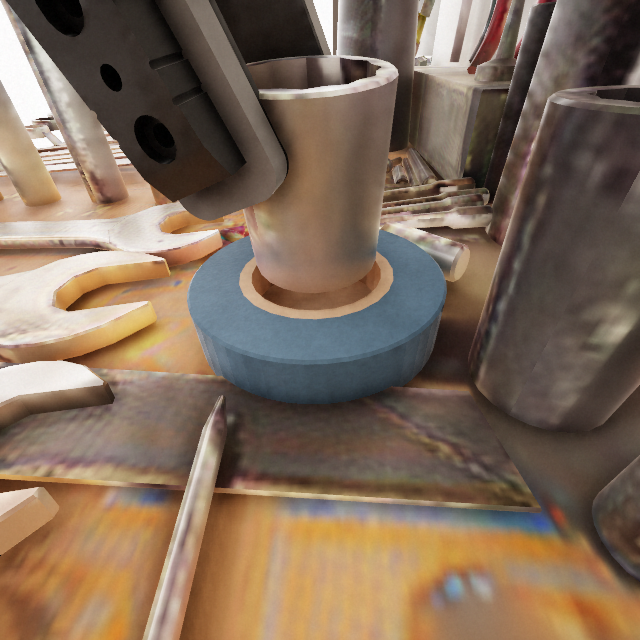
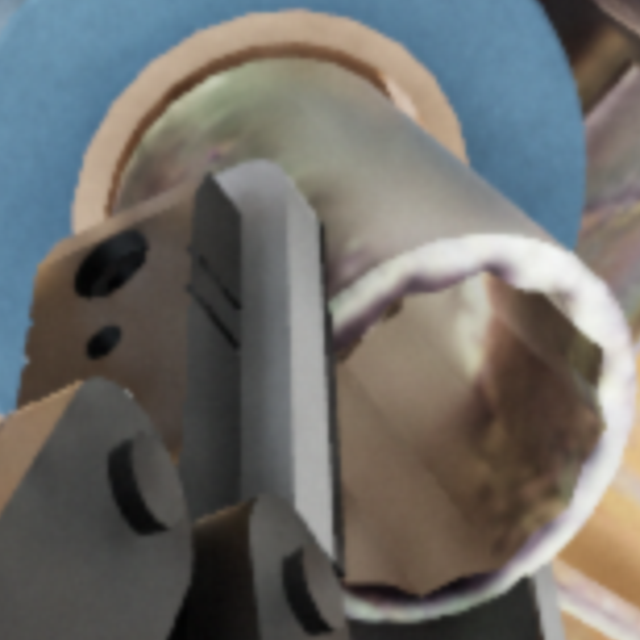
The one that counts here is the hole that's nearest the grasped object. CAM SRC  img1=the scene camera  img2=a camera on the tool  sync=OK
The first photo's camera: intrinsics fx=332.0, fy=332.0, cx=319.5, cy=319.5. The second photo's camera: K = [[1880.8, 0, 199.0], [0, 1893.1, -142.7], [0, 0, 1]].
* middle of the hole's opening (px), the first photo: [316, 271]
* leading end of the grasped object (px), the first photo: [315, 253]
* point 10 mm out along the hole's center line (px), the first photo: [314, 237]
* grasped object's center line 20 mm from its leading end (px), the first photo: [311, 180]
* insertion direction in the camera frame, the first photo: [0.03, 0.78, 0.63]
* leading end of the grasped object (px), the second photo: [267, 211]
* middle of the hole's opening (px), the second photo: [275, 210]
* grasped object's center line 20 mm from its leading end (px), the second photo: [348, 311]
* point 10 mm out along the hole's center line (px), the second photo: [304, 250]
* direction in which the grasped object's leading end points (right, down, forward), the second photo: [-0.33, -0.27, 0.91]
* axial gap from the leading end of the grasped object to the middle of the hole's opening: 4 mm
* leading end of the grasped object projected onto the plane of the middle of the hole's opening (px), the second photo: [256, 196]
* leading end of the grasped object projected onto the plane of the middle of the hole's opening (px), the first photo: [316, 266]

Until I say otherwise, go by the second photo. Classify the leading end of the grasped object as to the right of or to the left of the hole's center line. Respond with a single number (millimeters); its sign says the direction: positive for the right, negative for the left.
-2

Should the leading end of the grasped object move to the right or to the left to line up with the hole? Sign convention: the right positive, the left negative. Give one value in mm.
+2

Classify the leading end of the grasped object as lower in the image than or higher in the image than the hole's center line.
higher

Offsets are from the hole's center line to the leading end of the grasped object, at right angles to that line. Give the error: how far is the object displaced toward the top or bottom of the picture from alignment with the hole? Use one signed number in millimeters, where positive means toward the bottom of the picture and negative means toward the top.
-2 mm

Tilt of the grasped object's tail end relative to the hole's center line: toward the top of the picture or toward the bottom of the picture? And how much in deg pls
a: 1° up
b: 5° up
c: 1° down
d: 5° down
d

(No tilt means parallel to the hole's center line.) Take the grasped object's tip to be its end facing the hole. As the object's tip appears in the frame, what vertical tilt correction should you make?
Tip tilted down
